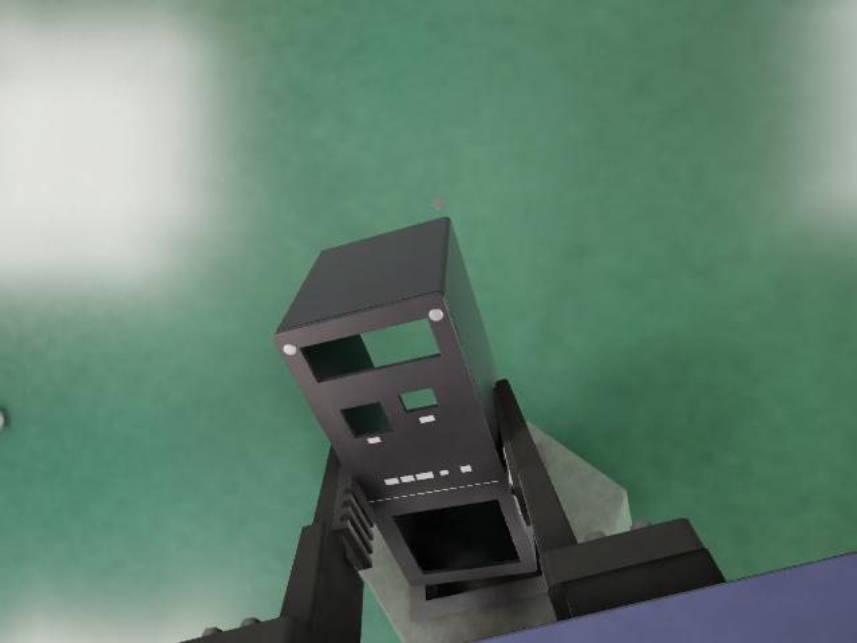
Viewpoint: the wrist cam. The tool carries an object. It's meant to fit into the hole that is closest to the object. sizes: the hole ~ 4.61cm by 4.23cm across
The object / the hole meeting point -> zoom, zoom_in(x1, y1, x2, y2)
zoom_in(220, 163, 700, 643)
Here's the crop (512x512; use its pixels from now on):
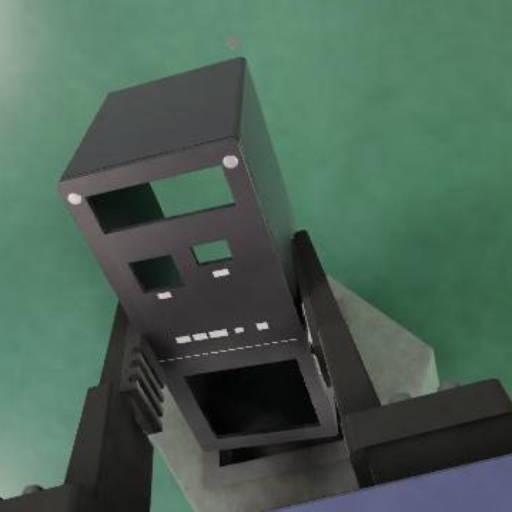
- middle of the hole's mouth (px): (280, 383)
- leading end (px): (269, 379)
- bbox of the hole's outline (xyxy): [215, 313, 364, 467]
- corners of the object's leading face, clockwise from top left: (214, 335), (325, 316), (339, 435), (203, 452)
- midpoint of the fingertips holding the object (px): (221, 279)
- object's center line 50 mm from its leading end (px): (220, 261)
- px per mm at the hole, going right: 3.1
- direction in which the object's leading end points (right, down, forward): [0.30, 0.82, 0.49]
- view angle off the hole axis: 38°
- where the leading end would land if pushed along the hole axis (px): (272, 388)
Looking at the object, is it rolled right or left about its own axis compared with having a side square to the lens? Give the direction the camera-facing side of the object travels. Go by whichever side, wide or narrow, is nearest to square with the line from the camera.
left
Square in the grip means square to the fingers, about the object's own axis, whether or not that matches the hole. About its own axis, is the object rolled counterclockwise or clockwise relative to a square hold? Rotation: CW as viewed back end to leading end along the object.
clockwise
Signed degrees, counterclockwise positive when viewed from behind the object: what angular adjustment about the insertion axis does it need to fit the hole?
+6
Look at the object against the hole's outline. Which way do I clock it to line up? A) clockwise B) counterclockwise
B
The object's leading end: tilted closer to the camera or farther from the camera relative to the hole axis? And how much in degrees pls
closer, 1°
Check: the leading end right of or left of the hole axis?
left
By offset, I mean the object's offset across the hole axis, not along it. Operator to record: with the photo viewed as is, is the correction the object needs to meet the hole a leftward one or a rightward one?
Rightward
